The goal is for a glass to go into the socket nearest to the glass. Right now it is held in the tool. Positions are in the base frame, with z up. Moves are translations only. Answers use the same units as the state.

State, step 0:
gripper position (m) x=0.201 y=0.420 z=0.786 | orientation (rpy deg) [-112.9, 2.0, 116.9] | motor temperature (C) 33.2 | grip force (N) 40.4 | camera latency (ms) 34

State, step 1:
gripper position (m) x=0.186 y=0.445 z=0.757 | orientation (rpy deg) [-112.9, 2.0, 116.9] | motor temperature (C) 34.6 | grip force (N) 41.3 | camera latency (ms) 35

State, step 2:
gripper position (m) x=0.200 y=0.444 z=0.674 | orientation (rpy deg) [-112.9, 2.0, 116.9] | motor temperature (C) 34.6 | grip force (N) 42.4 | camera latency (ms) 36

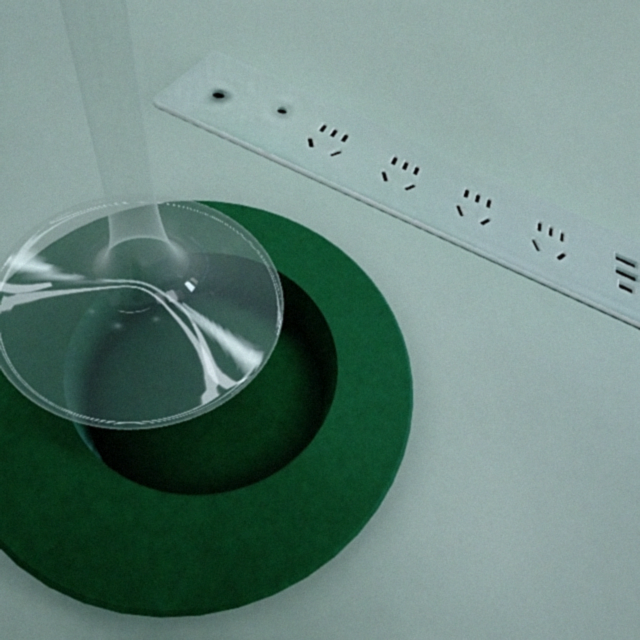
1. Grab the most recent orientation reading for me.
[-112.9, 2.0, 116.9]
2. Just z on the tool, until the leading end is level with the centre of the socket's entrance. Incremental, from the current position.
x=0.000 y=0.000 z=-0.015
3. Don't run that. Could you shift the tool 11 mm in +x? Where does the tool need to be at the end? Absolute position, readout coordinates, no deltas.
x=0.211 y=0.444 z=0.674
